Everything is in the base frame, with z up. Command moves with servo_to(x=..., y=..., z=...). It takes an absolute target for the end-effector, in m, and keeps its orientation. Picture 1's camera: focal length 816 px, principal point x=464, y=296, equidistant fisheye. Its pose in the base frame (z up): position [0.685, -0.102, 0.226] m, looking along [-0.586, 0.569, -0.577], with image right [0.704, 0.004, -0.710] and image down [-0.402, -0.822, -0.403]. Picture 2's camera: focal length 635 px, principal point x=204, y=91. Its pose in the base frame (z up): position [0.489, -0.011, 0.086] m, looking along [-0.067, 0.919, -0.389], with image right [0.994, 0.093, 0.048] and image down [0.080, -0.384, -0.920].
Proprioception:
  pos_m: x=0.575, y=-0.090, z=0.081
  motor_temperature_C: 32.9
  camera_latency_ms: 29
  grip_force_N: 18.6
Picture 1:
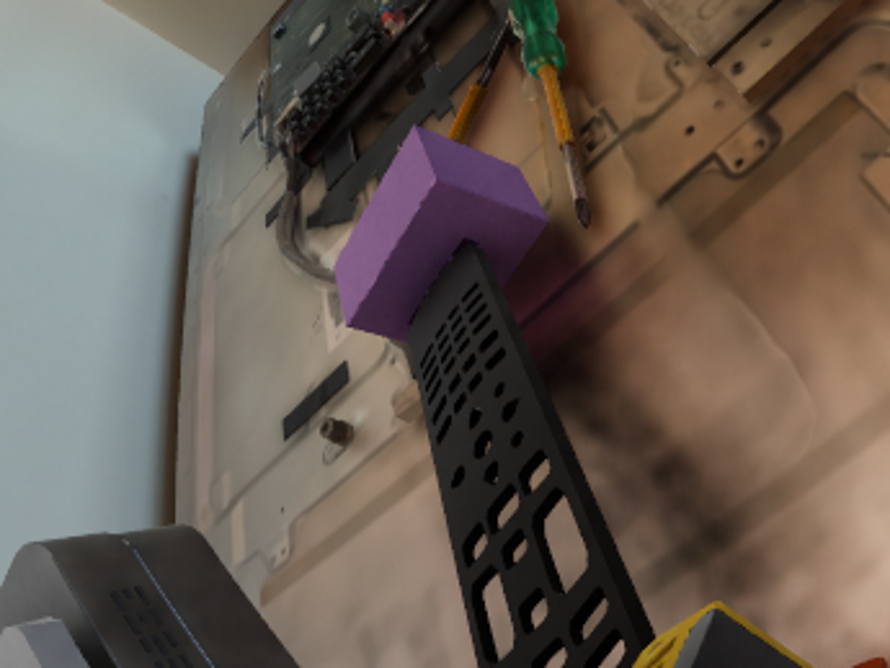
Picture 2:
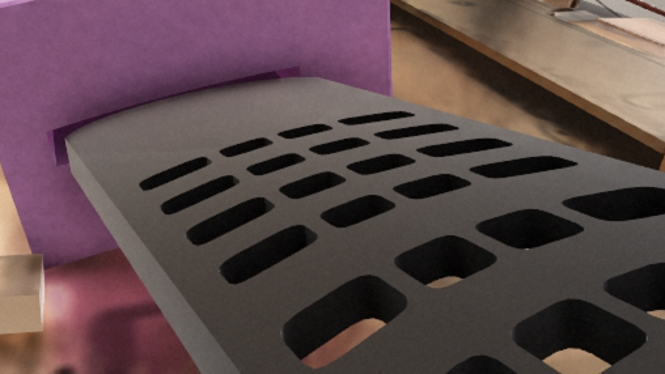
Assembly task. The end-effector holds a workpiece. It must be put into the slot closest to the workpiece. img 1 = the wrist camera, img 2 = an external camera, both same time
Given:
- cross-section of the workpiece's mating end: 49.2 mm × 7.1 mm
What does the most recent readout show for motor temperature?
32.9 C
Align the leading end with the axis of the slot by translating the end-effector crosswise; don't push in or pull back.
servo_to(x=0.574, y=-0.090, z=0.080)
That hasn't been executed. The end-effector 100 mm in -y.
servo_to(x=0.575, y=-0.190, z=0.081)
